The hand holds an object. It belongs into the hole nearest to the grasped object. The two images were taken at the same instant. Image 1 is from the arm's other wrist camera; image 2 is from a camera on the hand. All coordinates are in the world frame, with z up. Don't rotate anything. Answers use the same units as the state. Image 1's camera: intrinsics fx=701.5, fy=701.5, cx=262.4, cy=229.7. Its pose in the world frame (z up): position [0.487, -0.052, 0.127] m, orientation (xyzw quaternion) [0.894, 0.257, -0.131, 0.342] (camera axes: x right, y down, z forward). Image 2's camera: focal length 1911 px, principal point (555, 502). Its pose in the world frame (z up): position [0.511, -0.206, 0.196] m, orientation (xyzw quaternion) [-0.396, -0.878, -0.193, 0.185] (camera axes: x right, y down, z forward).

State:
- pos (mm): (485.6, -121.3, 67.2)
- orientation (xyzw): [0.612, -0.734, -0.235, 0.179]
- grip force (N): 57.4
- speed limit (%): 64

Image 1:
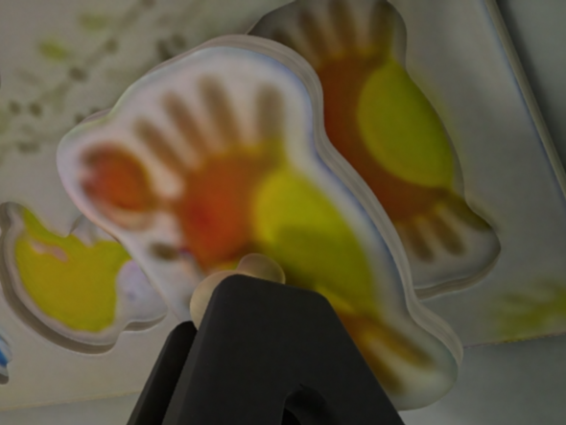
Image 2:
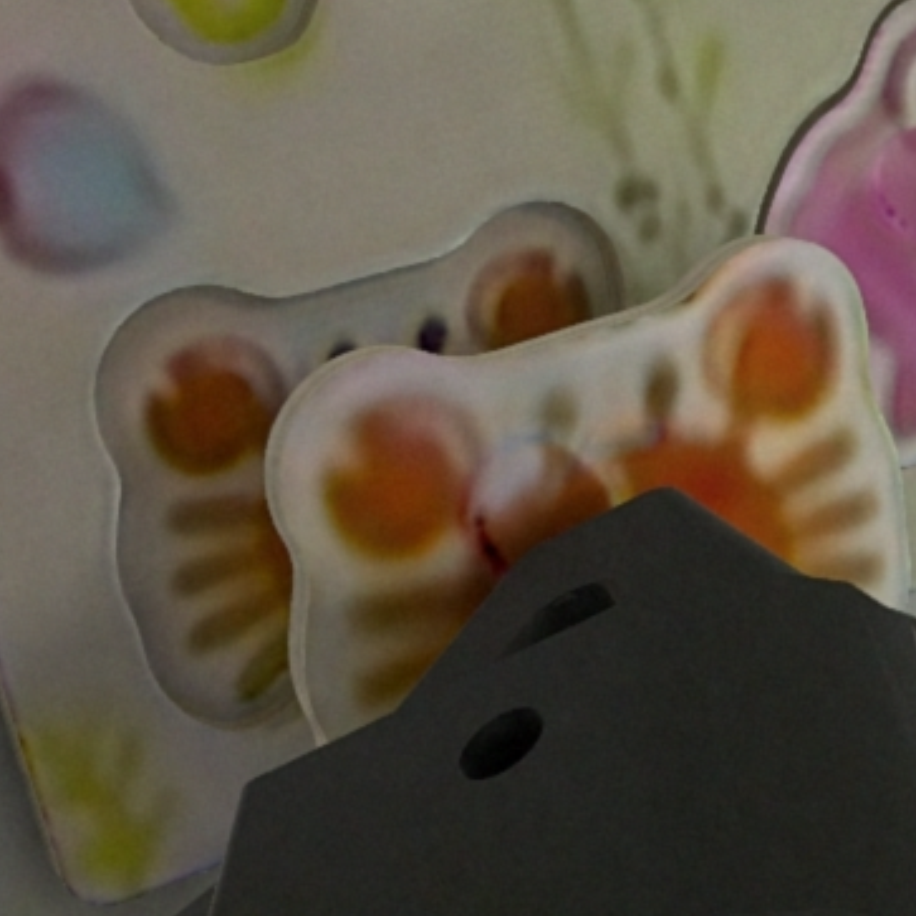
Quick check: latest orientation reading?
[0.612, -0.734, -0.235, 0.179]

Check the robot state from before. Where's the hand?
(485.6, -121.3, 67.2)

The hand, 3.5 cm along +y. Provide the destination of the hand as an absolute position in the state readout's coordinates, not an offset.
(485.6, -86.3, 67.2)

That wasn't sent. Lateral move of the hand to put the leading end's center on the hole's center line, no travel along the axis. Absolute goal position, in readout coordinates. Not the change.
(487.9, -125.2, 67.2)
